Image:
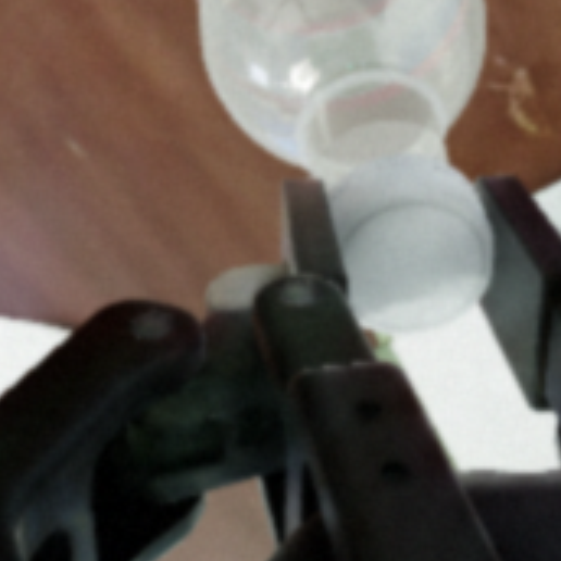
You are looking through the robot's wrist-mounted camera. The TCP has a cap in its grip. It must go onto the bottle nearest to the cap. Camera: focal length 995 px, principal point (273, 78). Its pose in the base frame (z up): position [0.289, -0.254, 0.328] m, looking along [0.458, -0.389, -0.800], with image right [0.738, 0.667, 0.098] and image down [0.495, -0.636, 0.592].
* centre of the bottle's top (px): (382, 171)
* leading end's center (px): (399, 228)
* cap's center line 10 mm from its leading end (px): (409, 261)
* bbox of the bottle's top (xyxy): [315, 119, 447, 219]
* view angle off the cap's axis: 33°
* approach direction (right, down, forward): [-0.10, -0.59, 0.80]
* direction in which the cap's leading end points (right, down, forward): [-0.05, -0.39, 0.92]
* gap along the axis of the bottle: 16.8 mm
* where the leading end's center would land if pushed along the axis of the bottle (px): (380, 163)

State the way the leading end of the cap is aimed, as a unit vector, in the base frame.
[0.19, -0.14, -0.97]

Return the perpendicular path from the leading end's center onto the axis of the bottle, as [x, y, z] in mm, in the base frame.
[1.6, -1.2, 0.0]

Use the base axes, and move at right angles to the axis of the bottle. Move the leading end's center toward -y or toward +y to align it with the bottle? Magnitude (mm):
-y, 1.2 mm

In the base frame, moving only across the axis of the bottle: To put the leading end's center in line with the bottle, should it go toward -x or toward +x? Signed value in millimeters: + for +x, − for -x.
1.6

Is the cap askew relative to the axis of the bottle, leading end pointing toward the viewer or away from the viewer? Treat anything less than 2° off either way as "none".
away

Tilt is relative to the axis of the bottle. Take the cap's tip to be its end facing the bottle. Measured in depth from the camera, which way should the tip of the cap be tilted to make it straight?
Toward the camera
